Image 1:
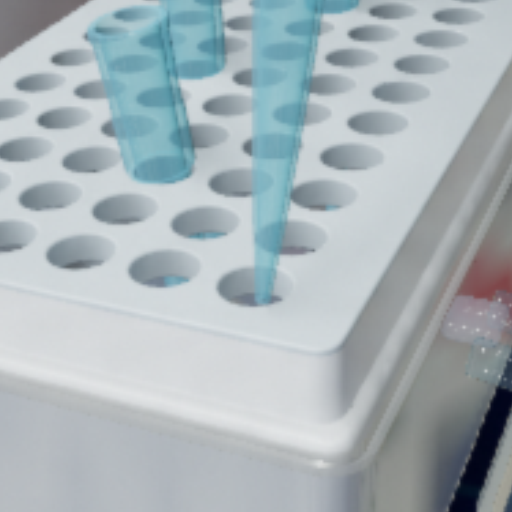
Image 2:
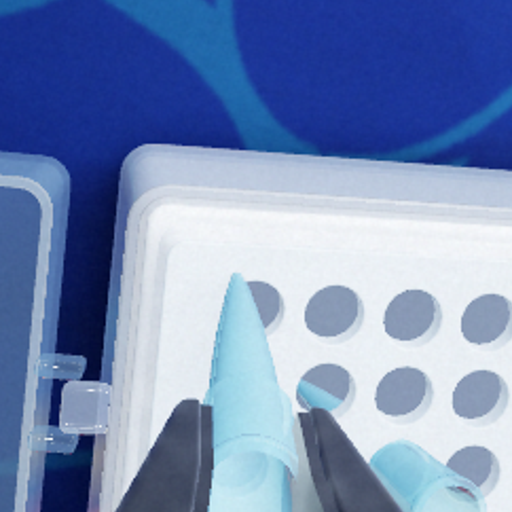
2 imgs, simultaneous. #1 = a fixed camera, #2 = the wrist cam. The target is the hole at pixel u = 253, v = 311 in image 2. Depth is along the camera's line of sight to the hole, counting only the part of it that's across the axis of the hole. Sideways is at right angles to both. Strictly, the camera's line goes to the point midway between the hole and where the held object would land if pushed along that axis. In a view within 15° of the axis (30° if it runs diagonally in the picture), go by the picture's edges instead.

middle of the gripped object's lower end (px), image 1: (262, 300)
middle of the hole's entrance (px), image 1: (255, 284)
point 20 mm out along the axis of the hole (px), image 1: (247, 107)
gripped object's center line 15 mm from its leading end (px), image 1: (274, 166)
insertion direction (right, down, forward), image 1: [0.09, 0.84, 0.54]
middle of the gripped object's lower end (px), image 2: (236, 277)
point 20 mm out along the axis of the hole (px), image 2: (275, 355)
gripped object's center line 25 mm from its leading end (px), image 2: (240, 334)
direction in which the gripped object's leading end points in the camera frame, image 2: [-0.14, -0.12, 0.98]
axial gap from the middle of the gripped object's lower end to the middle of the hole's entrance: 1.6 mm
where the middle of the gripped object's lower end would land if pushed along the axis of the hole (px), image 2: (235, 274)
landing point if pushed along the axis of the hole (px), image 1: (263, 313)

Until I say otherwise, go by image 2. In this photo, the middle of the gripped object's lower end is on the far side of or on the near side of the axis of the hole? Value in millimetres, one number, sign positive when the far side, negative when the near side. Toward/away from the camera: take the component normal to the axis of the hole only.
-5.5

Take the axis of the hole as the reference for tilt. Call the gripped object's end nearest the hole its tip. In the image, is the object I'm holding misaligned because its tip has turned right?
Yes

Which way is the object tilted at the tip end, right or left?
Right
